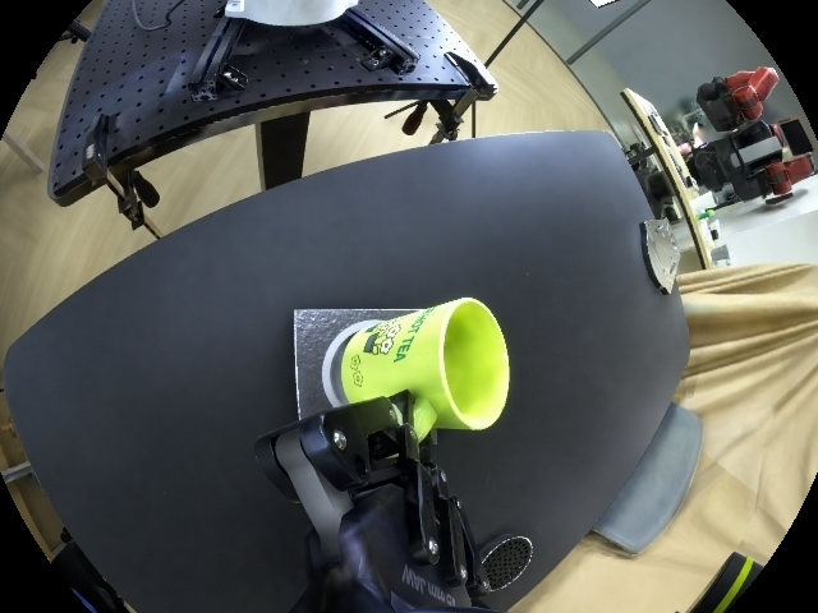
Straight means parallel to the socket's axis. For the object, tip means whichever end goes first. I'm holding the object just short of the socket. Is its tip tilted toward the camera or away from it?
Toward the camera.
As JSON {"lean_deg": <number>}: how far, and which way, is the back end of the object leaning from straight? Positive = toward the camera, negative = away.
{"lean_deg": -23}
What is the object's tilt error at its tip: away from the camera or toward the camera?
The tip is off by 23° toward the camera.
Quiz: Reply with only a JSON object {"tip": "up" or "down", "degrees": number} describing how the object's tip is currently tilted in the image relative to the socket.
{"tip": "down", "degrees": 13}
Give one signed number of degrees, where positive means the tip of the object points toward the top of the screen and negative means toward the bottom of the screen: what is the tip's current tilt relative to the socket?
-13
